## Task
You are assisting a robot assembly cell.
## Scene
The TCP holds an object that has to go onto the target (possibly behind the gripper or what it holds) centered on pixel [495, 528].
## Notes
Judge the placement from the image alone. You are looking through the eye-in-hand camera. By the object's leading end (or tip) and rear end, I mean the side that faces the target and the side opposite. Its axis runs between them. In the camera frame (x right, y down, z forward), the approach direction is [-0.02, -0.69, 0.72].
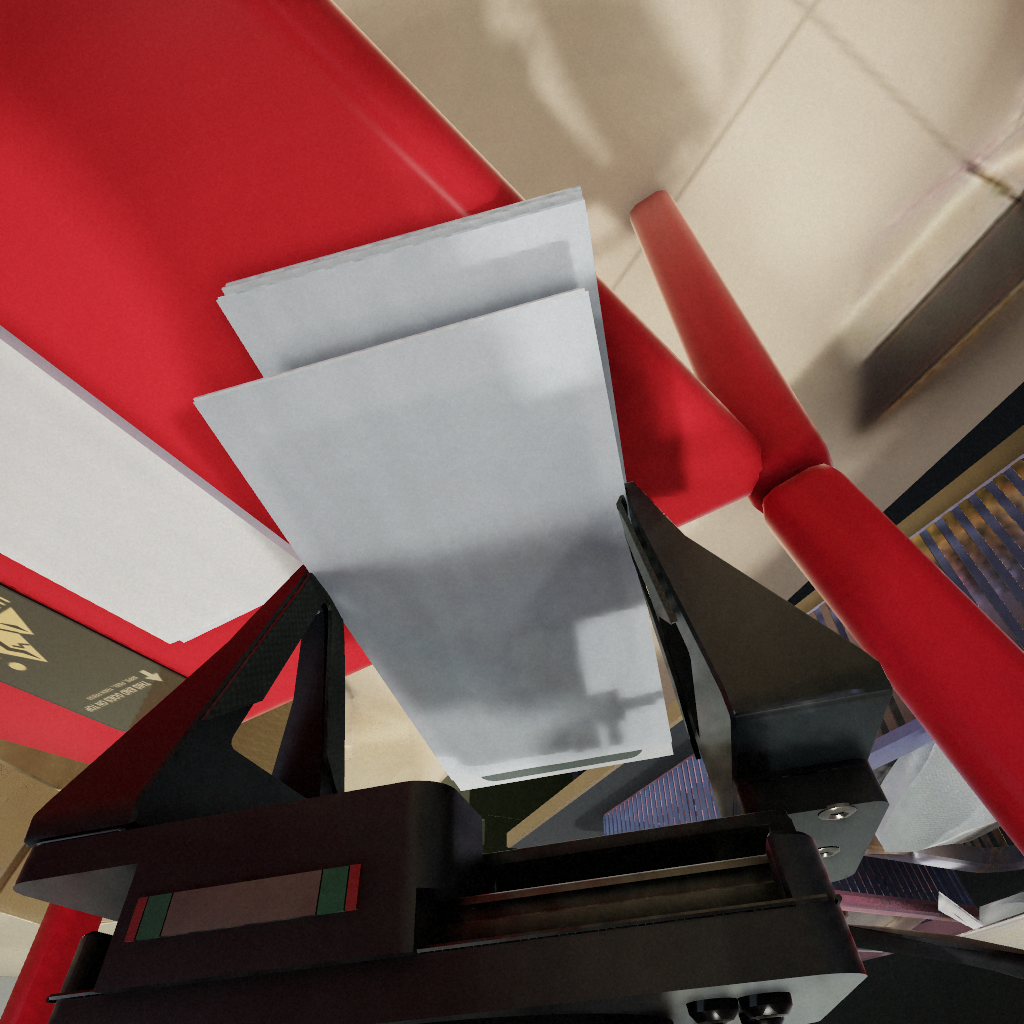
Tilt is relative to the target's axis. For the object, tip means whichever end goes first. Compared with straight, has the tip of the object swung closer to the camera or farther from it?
farther

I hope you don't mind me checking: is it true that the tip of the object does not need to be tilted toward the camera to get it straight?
No

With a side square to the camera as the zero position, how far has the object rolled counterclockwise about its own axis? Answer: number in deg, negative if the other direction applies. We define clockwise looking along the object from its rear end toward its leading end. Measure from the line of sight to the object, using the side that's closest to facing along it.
15
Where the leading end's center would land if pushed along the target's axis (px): (500, 552)

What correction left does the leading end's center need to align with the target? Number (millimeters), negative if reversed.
1.4

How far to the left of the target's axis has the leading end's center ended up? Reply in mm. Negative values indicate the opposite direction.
-1.4
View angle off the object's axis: 49°

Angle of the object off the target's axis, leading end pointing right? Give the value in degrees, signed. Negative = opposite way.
-1
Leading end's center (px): (501, 625)
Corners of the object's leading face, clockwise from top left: (194, 397), (584, 286), (673, 752), (460, 789)

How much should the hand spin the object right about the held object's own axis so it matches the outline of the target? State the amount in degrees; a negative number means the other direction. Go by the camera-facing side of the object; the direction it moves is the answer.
1

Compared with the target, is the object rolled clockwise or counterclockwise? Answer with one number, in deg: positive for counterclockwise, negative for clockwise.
1
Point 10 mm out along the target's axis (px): (495, 552)
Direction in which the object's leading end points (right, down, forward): [-0.04, -0.62, 0.78]

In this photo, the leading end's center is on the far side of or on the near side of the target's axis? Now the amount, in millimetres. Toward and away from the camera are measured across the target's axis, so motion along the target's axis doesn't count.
11.3 mm to the far side

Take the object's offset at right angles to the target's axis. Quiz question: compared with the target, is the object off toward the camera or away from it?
Away from it
